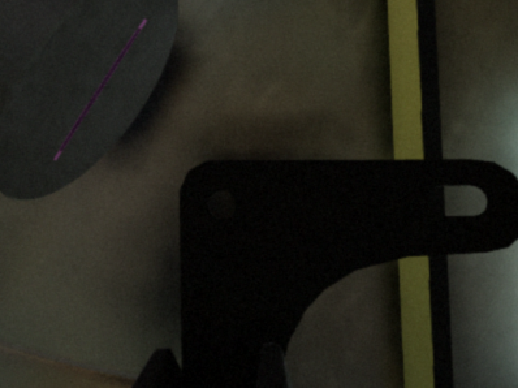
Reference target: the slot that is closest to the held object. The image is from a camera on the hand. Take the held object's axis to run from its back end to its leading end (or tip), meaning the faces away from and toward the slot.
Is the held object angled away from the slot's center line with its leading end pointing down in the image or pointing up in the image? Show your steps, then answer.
Leading end at (189, 170)
50 mm back along its center line: (352, 338)
If it were straight, that would be at (377, 300)
The difference has a component of 45.0 px down in the image
At about 4.89 px/mm, that's 45.0 / 4.89 = 9.2 mm
Its back end leans asin(9.2 / 50) = 11° that way, so its leading end points up in the image
So: Up
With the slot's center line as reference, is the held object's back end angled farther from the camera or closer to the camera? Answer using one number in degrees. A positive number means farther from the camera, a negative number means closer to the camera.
-4
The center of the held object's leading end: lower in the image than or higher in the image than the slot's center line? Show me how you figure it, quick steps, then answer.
Leading end at (189, 170), slot at (99, 89)
Gap along the axis ≈ 30.2 mm
Pushed straight in, it lands at (92, 104)
Its miss has a component of 16.8 px down in the image
Scale that way ≈ 4.04 px/mm
Offset = 16.8 / 4.04 = 4.2 mm
So: Lower
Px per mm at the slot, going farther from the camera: 1.7
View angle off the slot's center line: 65 degrees
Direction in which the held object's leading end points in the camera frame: [-0.69, -0.63, 0.36]
